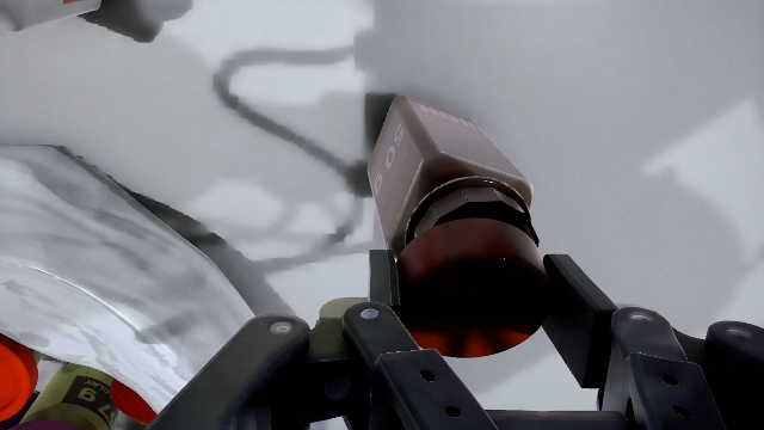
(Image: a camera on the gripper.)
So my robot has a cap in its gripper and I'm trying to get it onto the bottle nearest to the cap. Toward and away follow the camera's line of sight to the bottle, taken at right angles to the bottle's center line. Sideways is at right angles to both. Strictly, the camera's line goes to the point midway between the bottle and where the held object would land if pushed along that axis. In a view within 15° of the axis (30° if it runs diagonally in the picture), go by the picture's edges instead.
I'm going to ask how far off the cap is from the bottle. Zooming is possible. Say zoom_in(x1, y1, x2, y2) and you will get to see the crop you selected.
zoom_in(320, 150, 560, 390)
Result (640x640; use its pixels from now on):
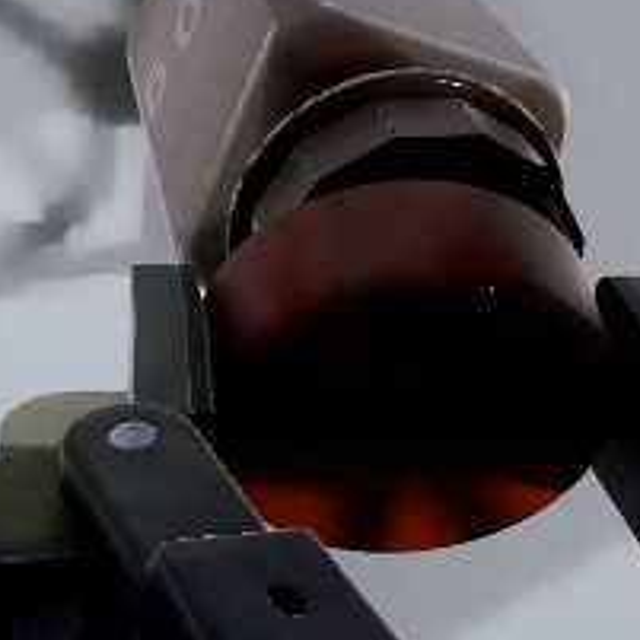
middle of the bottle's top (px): (425, 283)
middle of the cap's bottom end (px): (391, 331)
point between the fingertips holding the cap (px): (381, 339)
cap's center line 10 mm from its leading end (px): (404, 397)
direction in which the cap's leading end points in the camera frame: [-0.01, -0.62, 0.79]
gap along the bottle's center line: 6.6 mm
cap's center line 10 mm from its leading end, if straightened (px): (415, 381)
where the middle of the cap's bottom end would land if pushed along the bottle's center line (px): (377, 301)
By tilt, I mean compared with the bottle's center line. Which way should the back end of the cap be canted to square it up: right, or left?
It should be canted right.
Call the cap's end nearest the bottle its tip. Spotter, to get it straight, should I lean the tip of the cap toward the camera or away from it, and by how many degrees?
Away from the camera, 9°
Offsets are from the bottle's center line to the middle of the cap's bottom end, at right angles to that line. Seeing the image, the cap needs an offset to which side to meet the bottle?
The right
